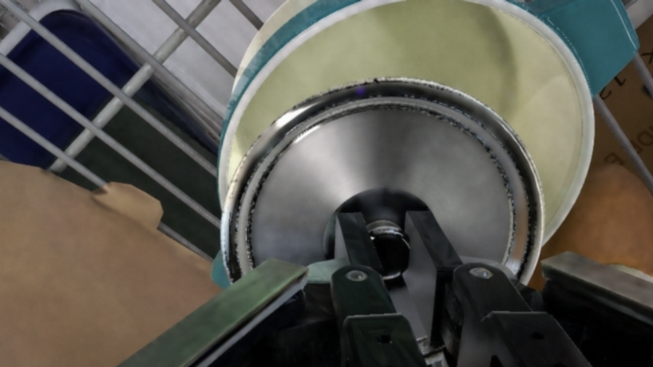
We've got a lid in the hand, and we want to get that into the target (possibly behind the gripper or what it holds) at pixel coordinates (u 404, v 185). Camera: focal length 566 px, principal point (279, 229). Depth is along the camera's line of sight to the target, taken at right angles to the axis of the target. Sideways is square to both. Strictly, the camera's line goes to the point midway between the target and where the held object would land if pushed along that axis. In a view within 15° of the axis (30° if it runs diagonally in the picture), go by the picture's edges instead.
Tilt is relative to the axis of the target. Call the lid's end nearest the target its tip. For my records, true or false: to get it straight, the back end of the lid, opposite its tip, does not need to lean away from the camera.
False

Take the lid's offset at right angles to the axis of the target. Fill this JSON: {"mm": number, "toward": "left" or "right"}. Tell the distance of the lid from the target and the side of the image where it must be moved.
{"mm": 13.5, "toward": "right"}

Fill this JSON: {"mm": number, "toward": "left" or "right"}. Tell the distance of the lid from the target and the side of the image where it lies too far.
{"mm": 13.5, "toward": "left"}

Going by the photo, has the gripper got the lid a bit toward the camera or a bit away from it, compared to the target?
A bit away from the camera, 1.1 mm.

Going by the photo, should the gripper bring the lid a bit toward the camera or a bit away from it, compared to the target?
A bit toward the camera, 1.1 mm.

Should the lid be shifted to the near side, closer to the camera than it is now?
Yes
